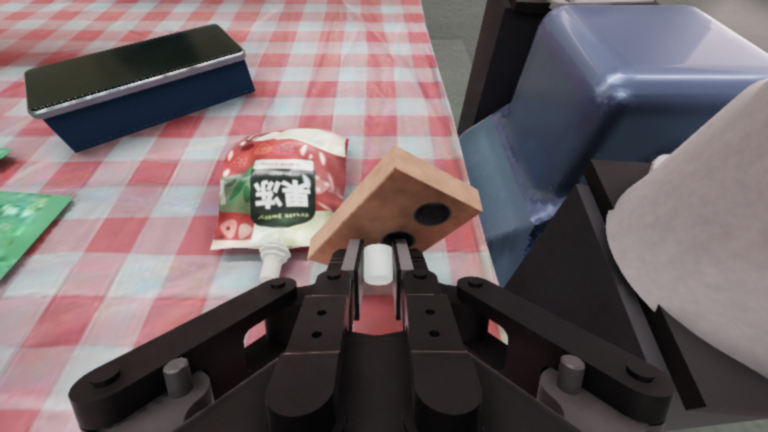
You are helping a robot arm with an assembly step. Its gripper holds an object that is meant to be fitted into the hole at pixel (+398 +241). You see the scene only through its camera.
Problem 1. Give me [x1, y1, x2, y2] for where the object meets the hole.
[310, 180, 450, 320]
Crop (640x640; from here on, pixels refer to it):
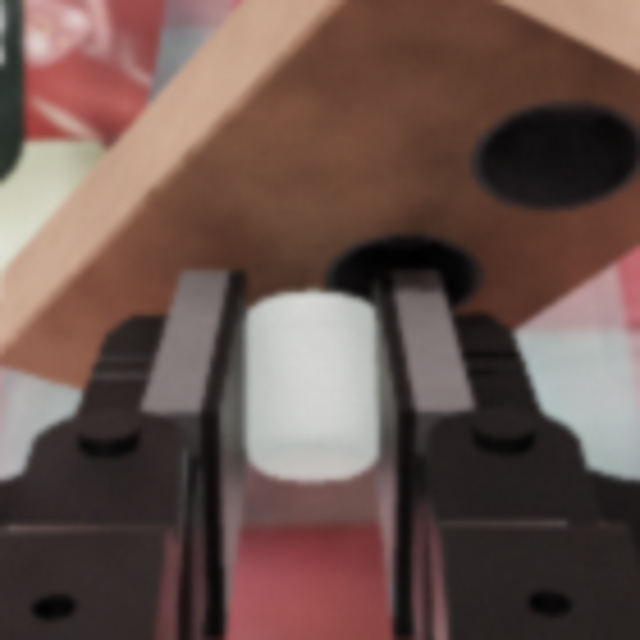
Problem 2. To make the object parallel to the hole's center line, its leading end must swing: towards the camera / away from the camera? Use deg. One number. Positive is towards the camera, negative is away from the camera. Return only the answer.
-8
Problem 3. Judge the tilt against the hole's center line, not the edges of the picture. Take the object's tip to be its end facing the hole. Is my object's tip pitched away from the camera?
No.
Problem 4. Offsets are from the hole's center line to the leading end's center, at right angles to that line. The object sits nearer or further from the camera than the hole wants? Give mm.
Nearer, 2.4 mm.
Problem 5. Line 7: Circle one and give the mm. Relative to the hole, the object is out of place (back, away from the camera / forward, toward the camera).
Forward, toward the camera, 2.4 mm
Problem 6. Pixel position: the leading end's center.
[313, 319]
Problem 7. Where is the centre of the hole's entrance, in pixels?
[403, 279]
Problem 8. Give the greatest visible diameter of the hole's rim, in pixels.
143
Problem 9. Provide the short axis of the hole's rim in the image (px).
78
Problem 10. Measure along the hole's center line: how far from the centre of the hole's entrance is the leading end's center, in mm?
6.5 mm
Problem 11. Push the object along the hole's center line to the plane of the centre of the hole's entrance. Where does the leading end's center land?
[313, 269]
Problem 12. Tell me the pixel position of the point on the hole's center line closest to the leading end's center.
[405, 329]
